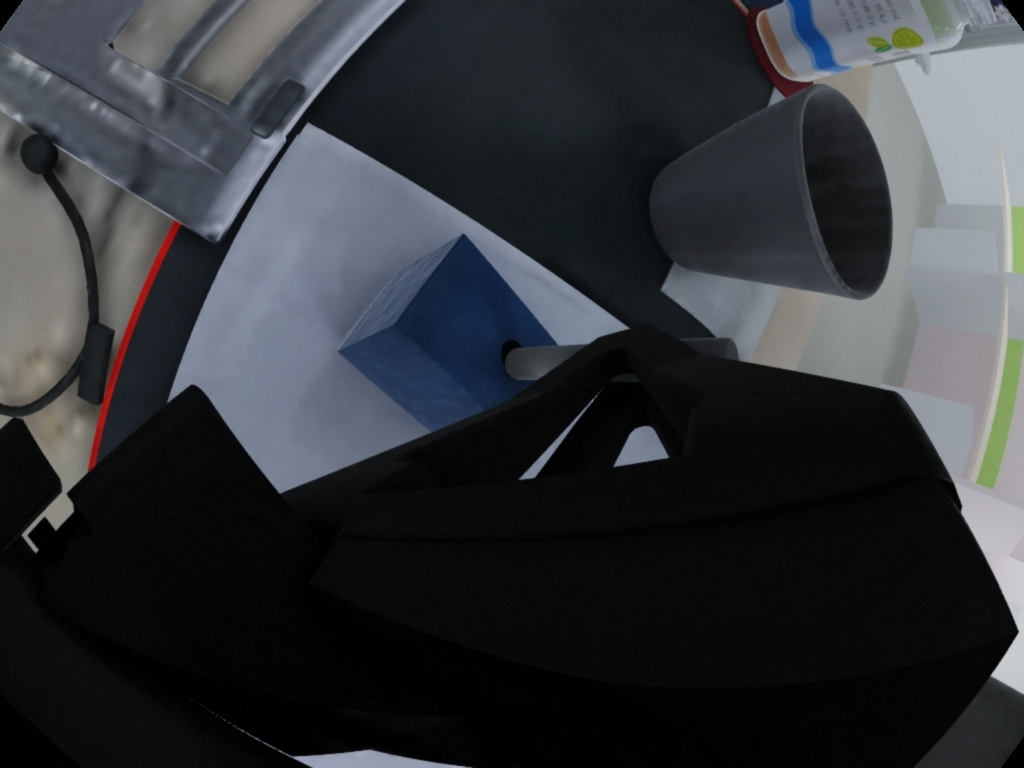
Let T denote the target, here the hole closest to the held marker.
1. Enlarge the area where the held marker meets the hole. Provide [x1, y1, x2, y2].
[480, 320, 580, 420]
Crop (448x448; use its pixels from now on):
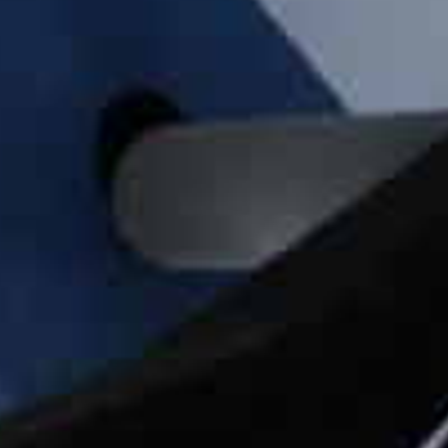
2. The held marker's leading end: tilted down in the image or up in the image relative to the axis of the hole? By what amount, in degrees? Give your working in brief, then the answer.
Leading end at (160, 196)
10 mm back along its center line: (266, 193)
If it were straight, that would be at (276, 172)
The difference has a component of 19.0 px down in the image
At about 16.12 px/mm, that's 19.0 / 16.12 = 1.2 mm
Its tail end leans asin(1.2 / 10) = 7° that way, so its leading end points up in the image
So: Up, 7 deg
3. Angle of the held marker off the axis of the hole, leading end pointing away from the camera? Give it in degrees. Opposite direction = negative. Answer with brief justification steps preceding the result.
Leading end at (160, 196)
10 mm back along its center line: (266, 193)
If it were straight, that would be at (276, 172)
The difference has a component of 12.2 px closer to the camera
At about 10.25 px/mm, that's 12.2 / 10.25 = 1.2 mm
Its tail end leans asin(1.2 / 10) = 7° that way, so its leading end points farther from the camera
So: 7
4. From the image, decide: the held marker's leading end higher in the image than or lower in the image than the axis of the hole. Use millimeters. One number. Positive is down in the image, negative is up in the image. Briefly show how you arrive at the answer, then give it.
Leading end at (160, 196), hole at (150, 162)
Gap along the axis ≈ 0.8 mm
Pushed straight in, it lands at (151, 198)
Its miss has a component of 34.8 px down in the image
Scale that way ≈ 15.13 px/mm
Offset = 34.8 / 15.13 = 2.3 mm
So: 2.3
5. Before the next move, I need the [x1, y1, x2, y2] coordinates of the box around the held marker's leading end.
[107, 127, 211, 264]
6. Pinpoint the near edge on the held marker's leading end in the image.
(107, 207)
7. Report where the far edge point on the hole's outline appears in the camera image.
(200, 152)
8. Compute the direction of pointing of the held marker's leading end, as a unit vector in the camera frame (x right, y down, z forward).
[-0.65, -0.02, 0.76]
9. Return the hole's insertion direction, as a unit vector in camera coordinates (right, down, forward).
[-0.71, 0.12, 0.69]
